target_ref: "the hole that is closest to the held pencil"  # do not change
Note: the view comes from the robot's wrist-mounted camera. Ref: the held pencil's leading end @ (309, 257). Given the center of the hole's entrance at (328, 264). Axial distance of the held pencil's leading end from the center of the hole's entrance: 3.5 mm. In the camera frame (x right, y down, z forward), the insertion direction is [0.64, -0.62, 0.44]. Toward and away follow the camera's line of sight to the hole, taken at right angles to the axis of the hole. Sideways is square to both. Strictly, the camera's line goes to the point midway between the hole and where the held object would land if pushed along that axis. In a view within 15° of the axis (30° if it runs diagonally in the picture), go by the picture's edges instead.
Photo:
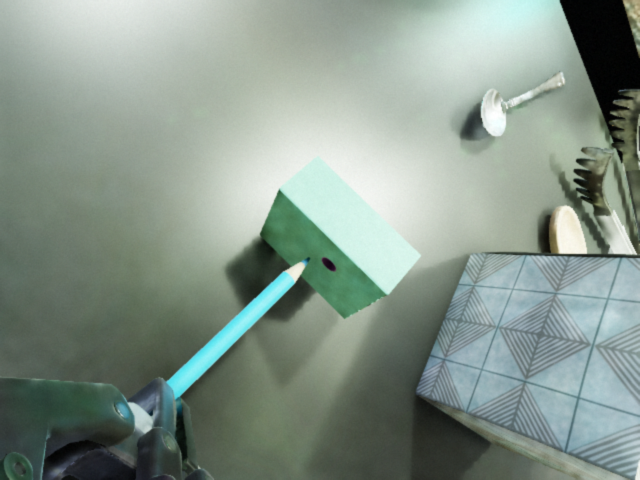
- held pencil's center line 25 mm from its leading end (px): (272, 293)
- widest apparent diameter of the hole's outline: 17 px
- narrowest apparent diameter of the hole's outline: 7 px
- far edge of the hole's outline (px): (326, 266)
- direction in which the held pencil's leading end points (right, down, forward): [0.63, -0.60, 0.49]
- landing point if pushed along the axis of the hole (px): (314, 252)
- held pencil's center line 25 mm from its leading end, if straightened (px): (271, 295)
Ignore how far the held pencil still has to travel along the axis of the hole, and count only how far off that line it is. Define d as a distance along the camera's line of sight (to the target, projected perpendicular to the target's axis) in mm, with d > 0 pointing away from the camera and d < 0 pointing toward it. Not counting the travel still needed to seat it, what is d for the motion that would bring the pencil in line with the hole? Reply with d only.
-1.8
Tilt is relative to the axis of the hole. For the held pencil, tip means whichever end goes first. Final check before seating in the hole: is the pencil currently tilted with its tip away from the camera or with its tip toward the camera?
It is tilted with its tip 3° away from the camera.
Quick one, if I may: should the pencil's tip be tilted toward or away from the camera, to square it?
Toward
